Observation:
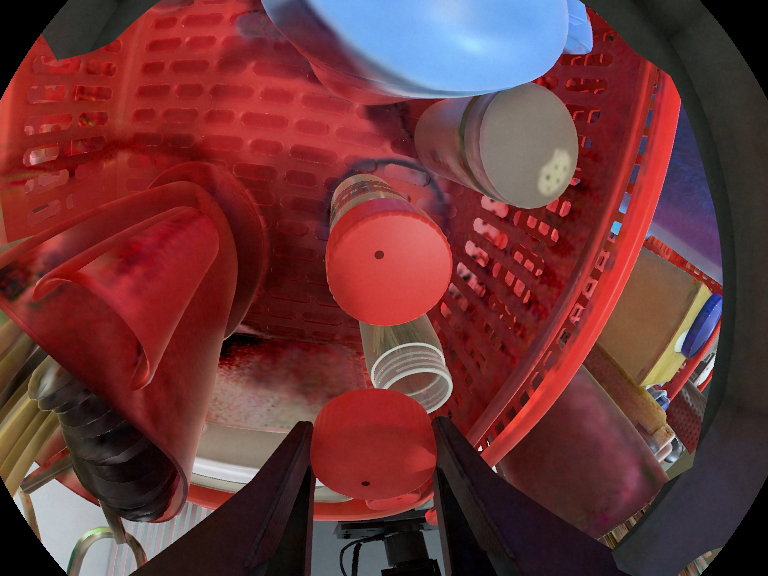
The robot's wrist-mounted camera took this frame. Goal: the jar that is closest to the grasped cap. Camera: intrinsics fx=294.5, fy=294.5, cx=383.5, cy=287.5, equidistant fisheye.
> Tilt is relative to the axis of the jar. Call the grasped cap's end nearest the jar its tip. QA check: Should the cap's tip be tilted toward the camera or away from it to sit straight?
The tip should be tilted 14° toward the camera.

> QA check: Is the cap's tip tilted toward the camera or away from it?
The tip is tilted 14° away from the camera.

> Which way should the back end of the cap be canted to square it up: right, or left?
It should be canted right.

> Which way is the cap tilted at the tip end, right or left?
Right

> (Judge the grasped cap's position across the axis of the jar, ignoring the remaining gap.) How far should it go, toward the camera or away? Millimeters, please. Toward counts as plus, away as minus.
-13.7 mm

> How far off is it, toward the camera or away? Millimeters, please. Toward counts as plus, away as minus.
+13.7 mm
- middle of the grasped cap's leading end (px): (372, 434)
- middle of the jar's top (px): (416, 396)
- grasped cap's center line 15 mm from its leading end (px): (373, 465)

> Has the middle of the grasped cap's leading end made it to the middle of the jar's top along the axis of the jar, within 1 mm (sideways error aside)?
no
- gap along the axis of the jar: 23.0 mm
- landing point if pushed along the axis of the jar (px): (365, 388)
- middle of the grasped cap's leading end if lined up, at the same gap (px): (430, 438)
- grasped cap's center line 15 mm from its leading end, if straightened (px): (379, 469)
